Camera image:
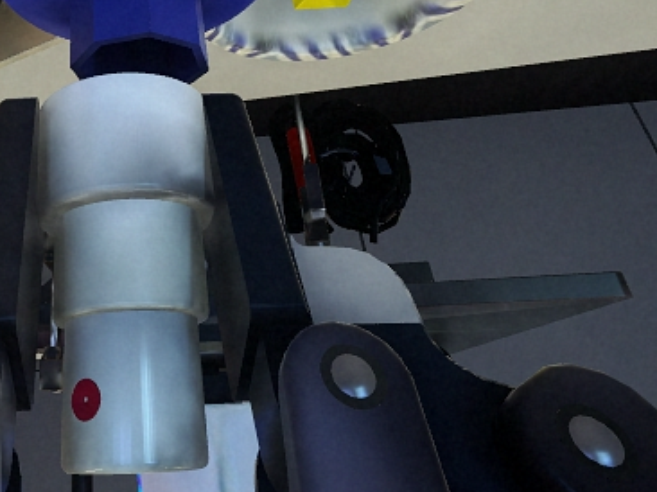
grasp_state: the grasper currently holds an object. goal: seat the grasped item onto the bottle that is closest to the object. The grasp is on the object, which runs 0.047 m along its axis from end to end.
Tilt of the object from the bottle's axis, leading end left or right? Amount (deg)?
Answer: 1° left

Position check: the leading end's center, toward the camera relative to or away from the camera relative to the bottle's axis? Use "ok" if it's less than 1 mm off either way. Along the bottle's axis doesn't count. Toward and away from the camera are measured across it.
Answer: away

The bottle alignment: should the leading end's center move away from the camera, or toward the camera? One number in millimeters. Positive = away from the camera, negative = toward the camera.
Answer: -6.0

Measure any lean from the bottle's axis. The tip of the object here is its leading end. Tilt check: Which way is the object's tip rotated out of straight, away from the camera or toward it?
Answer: The tip is rotated 2° away from the camera.

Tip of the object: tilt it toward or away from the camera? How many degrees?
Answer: Toward, 2°

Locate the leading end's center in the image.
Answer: (123, 114)

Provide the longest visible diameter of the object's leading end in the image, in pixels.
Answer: 168

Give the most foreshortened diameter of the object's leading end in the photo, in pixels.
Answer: 77

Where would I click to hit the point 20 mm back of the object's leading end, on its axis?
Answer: (129, 238)

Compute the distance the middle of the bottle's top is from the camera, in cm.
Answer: 9.4 cm

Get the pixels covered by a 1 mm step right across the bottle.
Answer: 6.3

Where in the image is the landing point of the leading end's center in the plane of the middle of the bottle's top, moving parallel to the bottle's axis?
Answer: (122, 87)
